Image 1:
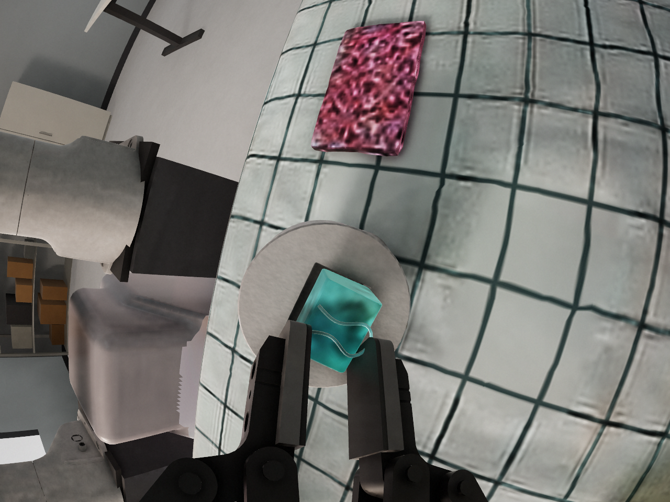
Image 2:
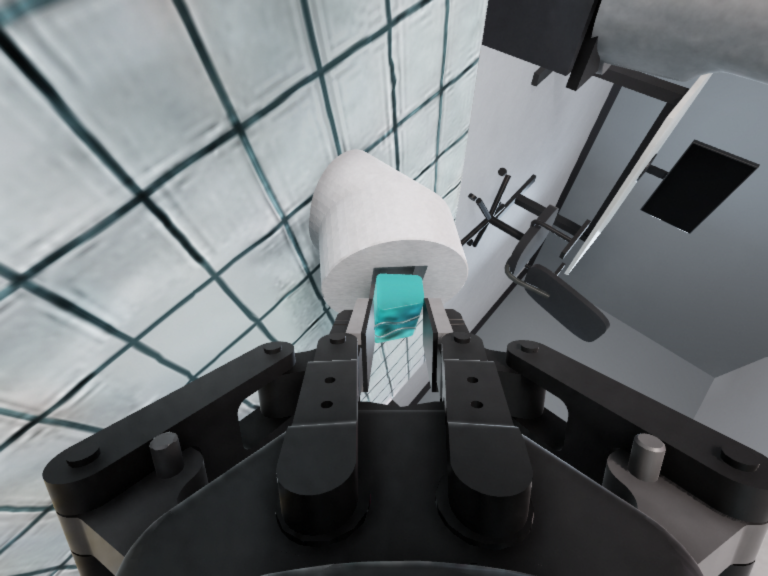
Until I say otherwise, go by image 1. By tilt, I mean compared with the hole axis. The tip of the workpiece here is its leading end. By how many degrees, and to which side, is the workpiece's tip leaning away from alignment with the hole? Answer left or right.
3 degrees, left

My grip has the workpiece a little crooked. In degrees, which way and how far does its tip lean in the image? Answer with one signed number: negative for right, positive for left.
3°

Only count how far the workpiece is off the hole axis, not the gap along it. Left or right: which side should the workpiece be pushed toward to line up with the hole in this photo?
left

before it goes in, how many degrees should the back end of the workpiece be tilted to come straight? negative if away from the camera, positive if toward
+6°

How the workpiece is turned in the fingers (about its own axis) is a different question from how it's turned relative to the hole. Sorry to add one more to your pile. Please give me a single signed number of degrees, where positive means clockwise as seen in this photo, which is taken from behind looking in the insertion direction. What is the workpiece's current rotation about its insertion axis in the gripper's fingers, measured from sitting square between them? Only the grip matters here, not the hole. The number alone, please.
8

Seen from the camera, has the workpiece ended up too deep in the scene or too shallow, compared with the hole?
Too shallow

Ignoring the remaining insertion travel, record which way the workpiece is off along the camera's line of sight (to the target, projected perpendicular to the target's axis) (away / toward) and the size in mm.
Toward, 1.1 mm

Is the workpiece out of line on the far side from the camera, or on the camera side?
On the camera side, 1.1 mm.
